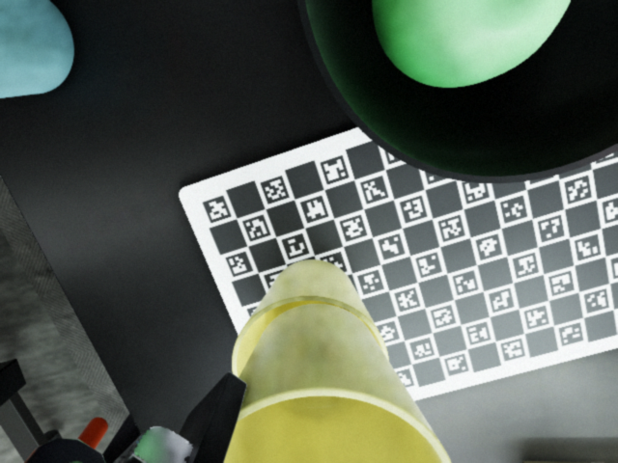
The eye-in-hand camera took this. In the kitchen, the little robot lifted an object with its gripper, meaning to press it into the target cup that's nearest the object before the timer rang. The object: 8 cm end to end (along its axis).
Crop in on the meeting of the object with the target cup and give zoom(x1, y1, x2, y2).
zoom(140, 93, 510, 463)
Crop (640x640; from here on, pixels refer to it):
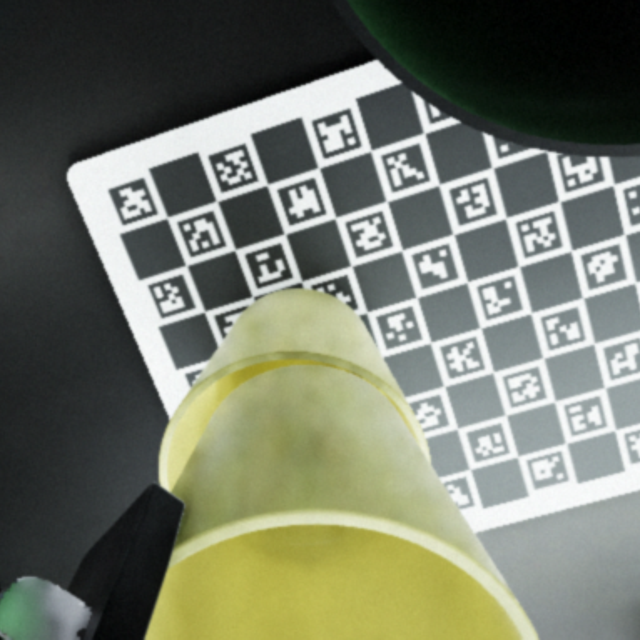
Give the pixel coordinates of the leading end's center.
[305, 459]
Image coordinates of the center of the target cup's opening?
[294, 476]
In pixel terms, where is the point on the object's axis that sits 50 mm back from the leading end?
[310, 589]
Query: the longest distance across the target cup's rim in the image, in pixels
255 px
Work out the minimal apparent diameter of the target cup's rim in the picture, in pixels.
221 px
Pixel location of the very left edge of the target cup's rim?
[166, 471]
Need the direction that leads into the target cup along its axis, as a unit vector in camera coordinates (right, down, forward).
[0.03, -0.27, 0.96]
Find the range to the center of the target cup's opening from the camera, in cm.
21.1 cm
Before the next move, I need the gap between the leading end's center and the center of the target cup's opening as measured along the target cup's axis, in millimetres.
5 mm
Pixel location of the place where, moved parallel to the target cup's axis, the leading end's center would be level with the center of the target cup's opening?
[306, 449]
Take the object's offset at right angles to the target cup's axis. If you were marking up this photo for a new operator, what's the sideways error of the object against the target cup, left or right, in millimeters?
Right, 3 mm
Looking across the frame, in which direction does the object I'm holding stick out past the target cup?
To the right.
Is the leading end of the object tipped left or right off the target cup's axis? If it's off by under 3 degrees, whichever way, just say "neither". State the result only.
neither
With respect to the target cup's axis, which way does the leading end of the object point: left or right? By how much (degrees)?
Left, 1 degree
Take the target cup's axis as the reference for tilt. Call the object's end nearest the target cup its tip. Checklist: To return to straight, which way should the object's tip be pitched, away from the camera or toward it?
The tip should be pitched 3° toward the camera.
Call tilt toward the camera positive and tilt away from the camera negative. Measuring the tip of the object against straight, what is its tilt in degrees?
-3°
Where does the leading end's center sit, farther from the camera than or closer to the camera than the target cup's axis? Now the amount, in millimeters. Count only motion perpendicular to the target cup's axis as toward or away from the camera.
Closer, 9 mm
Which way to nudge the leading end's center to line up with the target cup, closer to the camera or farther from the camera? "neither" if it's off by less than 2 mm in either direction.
Farther
